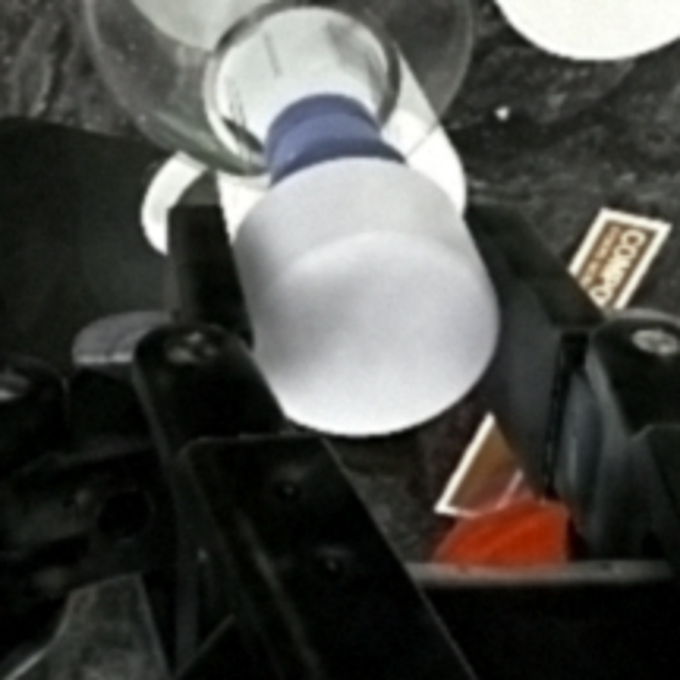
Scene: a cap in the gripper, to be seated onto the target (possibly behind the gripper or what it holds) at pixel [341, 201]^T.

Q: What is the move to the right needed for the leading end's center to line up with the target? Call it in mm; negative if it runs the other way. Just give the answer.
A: 1.6

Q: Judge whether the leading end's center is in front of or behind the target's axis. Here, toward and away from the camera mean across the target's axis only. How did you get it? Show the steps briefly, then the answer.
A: Leading end at [347, 258], target at [341, 201]
Gap along the axis ≈ 8.4 mm
Pushed straight on, it lands at [336, 223]
Its miss has a component of 19.3 px away from the viewer
Scale that way ≈ 5.91 px/mm
Offset = 19.3 / 5.91 = 3.3 mm
=> Behind

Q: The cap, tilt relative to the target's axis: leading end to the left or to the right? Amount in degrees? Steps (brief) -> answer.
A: Leading end at [347, 258]
10 mm back along its center line: [362, 305]
If it were straight, that would be at [361, 305]
The difference has a component of 0.6 px to the right
At about 7.97 px/mm, that's 0.6 / 7.97 = 0.1 mm
Its back end leans asin(0.1 / 10) = 1° that way, so its leading end points to the left
=> Left, 1 degree
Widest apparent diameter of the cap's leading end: 241 px
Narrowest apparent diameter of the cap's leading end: 191 px
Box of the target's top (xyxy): [267, 136, 416, 261]
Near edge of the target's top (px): [322, 140]
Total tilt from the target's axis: 0 degrees
